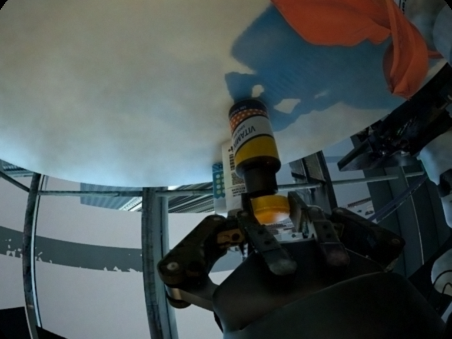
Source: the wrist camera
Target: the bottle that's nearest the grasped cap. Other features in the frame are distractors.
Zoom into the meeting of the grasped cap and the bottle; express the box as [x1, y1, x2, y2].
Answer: [210, 160, 310, 260]
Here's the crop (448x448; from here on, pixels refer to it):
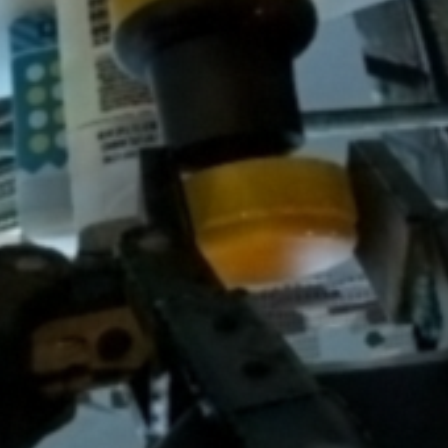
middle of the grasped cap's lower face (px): [255, 193]
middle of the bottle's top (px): [234, 154]
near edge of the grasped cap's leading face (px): [251, 159]
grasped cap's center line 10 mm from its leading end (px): [261, 239]
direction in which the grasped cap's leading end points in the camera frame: [-0.04, -0.86, 0.50]
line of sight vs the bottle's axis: 75°
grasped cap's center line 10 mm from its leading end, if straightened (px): [262, 240]
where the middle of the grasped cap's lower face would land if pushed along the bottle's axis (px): [248, 145]
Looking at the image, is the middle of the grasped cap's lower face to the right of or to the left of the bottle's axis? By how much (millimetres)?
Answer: 3 mm right
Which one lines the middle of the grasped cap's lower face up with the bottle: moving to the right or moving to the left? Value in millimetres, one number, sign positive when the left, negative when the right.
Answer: 3
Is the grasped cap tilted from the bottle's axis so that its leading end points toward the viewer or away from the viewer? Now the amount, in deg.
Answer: 7° away
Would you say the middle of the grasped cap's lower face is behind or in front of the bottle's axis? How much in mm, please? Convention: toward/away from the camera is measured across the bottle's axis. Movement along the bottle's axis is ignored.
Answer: Unclear from this view: somewhere between 13 mm in front and 3 mm in front. A closer look or another angle would help.
